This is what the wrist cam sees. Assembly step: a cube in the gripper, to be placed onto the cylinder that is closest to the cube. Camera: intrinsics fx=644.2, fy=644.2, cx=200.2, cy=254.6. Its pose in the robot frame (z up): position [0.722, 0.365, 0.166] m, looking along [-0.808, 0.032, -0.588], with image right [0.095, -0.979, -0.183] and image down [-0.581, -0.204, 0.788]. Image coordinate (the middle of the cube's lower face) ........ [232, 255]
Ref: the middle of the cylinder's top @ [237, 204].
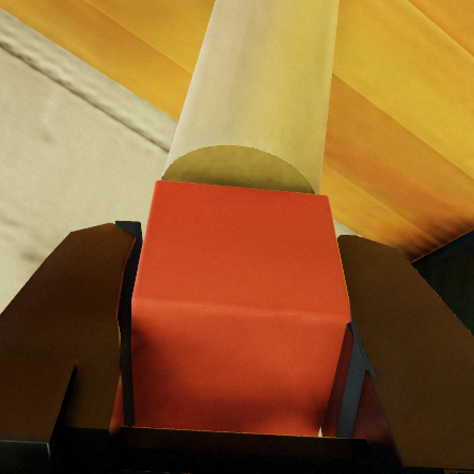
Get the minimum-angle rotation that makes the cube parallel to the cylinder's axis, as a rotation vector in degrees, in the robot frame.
[-6, -17, 0]
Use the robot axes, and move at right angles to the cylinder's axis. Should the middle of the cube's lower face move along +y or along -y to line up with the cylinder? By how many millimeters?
1.1 mm +y
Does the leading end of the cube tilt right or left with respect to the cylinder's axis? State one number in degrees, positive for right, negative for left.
-6
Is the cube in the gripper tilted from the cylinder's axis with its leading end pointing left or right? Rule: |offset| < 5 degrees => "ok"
left
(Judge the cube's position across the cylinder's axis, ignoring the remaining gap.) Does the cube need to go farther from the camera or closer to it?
Closer to the camera, by 5.0 mm.
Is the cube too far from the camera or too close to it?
Too far from the camera, by 5.0 mm.
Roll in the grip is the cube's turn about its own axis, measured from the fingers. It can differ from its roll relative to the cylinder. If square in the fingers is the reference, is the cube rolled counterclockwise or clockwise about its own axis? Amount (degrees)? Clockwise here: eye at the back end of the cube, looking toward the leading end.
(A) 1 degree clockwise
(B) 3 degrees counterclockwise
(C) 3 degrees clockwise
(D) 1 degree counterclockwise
C
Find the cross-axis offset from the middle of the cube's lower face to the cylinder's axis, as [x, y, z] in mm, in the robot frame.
[4.9, 1.1, 0.0]
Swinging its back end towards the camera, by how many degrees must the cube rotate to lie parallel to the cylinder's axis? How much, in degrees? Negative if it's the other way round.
-17
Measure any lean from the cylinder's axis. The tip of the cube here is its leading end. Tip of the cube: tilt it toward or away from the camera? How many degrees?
Toward, 17°
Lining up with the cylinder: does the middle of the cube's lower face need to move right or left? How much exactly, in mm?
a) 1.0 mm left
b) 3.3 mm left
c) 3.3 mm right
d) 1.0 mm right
a
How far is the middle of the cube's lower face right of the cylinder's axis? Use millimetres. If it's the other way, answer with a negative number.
1.0
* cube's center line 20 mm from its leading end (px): [231, 332]
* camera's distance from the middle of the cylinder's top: 11.8 cm
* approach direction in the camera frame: [0.18, -0.79, 0.59]
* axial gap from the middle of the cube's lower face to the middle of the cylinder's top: 8.0 mm
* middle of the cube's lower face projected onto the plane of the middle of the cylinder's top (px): [239, 222]
